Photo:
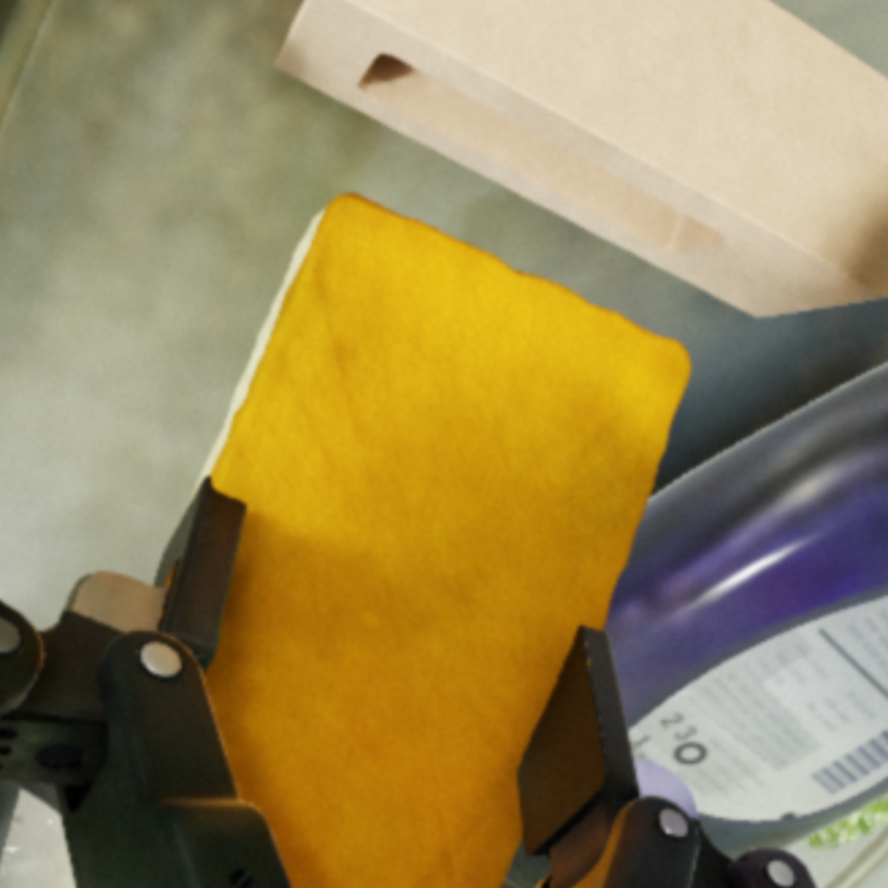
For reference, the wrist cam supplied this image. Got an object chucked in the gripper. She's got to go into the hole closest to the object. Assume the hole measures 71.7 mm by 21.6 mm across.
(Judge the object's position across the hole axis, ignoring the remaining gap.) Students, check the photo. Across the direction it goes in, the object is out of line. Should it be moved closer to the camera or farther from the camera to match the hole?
Farther

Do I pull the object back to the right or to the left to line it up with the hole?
left

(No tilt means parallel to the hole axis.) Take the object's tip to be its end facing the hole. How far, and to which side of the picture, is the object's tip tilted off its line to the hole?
2° to the left

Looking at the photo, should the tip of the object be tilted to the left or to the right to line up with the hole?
To the right.

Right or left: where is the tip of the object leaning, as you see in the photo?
left
